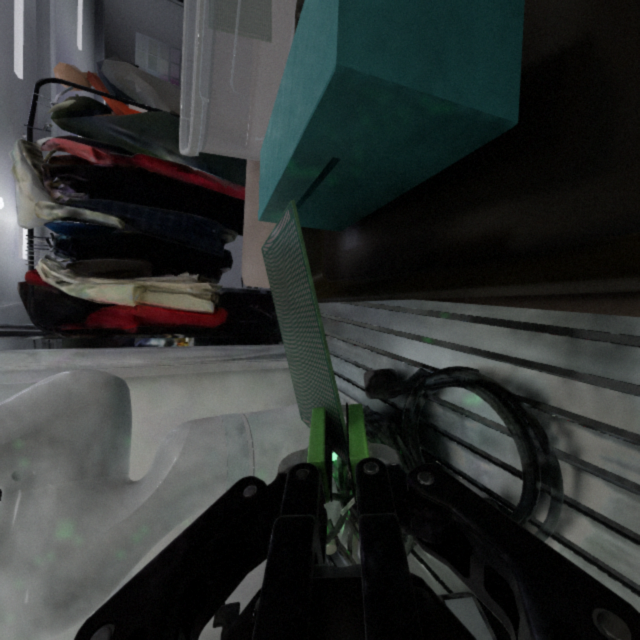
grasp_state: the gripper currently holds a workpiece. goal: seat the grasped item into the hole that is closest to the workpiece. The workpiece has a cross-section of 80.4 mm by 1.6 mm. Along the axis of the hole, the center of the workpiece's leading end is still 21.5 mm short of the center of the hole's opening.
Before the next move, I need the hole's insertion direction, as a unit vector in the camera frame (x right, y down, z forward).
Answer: [0.04, -1.00, -0.03]
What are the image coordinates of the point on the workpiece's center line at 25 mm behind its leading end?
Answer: (284, 274)
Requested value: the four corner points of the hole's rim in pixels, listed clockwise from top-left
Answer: (332, 157), (341, 158), (293, 214), (288, 213)
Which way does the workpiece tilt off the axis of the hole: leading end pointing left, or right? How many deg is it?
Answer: left, 15 degrees
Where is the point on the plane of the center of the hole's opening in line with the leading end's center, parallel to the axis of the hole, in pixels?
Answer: (275, 189)
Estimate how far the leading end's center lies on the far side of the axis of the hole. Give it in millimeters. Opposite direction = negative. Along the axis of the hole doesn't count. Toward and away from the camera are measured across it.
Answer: -0.3
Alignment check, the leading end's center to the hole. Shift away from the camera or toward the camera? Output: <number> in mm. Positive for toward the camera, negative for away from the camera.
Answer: -0.3
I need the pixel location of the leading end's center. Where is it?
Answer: (274, 229)
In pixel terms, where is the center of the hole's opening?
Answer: (308, 192)
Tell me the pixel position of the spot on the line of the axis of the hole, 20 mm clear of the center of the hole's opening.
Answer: (307, 229)
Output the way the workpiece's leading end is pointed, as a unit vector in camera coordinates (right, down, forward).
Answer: [-0.22, -0.97, -0.05]
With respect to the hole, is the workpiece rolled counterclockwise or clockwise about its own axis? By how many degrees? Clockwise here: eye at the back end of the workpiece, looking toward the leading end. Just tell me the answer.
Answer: clockwise, 1 degree
